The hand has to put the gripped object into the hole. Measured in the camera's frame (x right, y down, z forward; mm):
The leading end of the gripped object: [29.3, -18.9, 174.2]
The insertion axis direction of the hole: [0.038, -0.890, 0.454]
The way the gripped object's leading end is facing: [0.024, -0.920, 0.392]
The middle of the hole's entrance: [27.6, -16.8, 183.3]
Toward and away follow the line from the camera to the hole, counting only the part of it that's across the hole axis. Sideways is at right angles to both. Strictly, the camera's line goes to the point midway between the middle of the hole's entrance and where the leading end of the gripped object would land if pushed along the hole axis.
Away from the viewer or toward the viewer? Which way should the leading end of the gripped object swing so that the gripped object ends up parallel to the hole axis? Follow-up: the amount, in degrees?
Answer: 4° away
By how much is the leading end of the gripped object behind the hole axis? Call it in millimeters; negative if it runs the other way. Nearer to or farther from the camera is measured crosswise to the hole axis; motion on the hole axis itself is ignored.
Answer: -8.6
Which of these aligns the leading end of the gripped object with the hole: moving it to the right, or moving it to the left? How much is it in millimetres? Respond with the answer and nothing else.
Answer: 3.2 mm left
